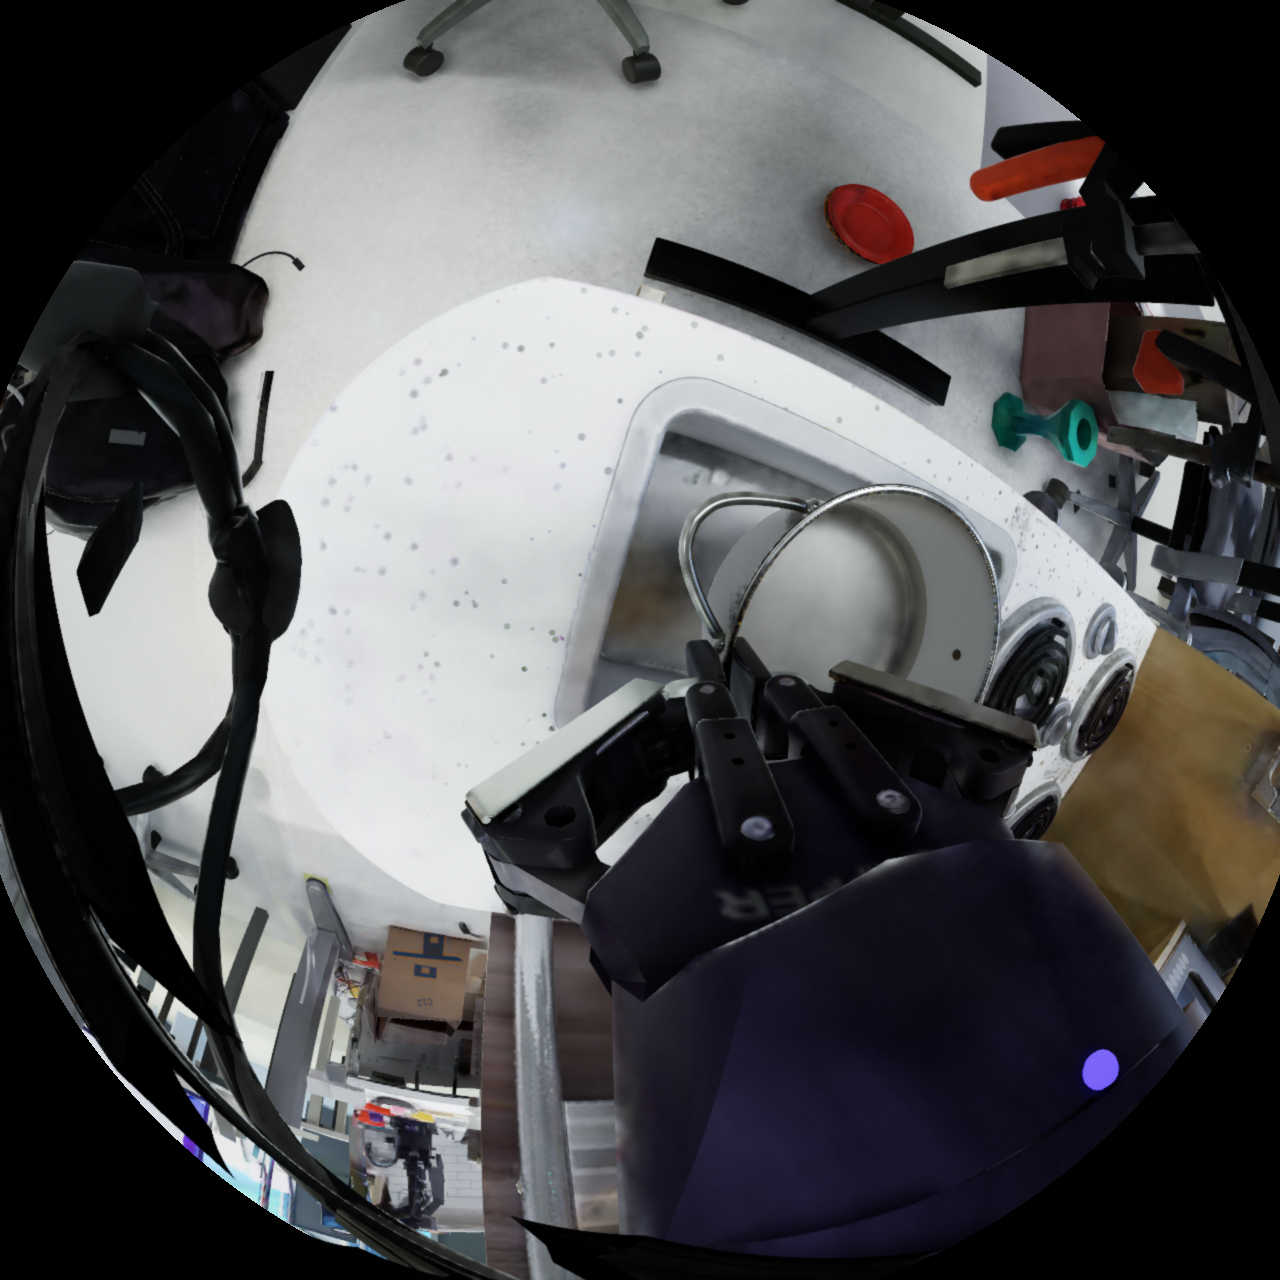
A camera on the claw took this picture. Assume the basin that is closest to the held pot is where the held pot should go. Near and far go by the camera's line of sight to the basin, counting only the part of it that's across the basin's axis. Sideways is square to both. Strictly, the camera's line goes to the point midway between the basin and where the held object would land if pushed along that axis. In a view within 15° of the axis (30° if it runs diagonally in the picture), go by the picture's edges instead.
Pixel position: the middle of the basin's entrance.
[830, 636]
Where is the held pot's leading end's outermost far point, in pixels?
[874, 676]
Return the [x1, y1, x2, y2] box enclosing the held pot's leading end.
[711, 513, 898, 719]
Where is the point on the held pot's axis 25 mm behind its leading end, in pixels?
[840, 636]
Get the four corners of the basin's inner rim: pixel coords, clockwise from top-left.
[672, 400], [1009, 559], [901, 770], [575, 731]
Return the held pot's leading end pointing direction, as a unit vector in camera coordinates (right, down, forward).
[-0.12, -0.29, 0.95]
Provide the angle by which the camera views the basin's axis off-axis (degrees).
40
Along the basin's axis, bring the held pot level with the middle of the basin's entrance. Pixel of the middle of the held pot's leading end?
[807, 615]
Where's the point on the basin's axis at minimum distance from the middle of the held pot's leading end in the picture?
[838, 642]
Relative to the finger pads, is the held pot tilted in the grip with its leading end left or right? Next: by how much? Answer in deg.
5° left
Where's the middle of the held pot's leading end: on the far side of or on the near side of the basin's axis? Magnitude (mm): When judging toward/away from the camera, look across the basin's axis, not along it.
20 mm to the near side
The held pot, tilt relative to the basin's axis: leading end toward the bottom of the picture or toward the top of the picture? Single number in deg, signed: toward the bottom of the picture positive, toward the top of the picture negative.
6
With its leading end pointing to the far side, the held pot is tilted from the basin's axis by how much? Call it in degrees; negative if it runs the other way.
6
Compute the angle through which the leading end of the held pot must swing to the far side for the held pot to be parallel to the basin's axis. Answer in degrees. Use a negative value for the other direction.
-6
